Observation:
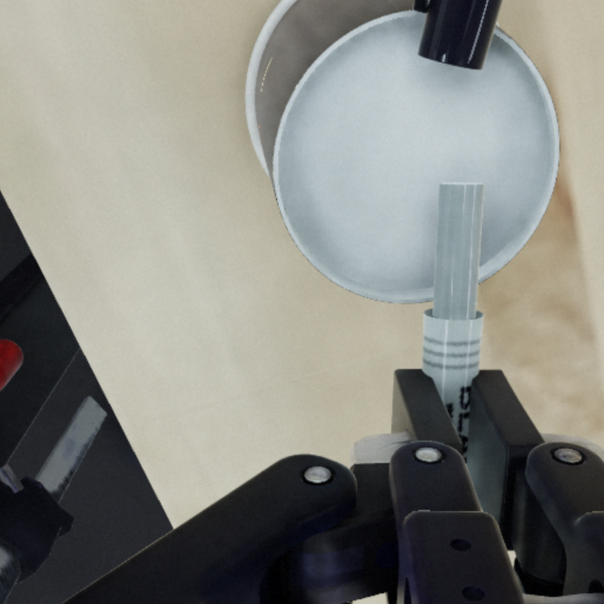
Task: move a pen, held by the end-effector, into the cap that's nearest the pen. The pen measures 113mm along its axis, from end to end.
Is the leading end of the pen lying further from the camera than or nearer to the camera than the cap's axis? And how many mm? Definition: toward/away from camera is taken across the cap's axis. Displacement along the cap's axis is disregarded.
Can't tell exactly from this view: somewhere between 10.0 mm nearer and 5.0 mm further. I'd look again from closer, or from another side.
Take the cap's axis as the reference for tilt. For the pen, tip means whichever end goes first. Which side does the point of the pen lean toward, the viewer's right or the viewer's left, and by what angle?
The viewer's left, 13°
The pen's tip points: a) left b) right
a
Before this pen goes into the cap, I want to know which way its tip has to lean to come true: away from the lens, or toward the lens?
Toward the lens
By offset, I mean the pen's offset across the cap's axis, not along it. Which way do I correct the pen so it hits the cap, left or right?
left
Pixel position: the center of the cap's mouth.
x=449, y=62
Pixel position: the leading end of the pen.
x=461, y=183
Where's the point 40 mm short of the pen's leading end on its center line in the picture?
x=450, y=374
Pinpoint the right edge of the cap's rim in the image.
x=476, y=69
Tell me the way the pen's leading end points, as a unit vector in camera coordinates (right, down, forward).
[0.00, -0.95, -0.30]
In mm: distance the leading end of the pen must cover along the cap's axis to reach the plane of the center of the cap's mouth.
20.8 mm
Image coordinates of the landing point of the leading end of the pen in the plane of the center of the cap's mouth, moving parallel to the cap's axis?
x=493, y=74
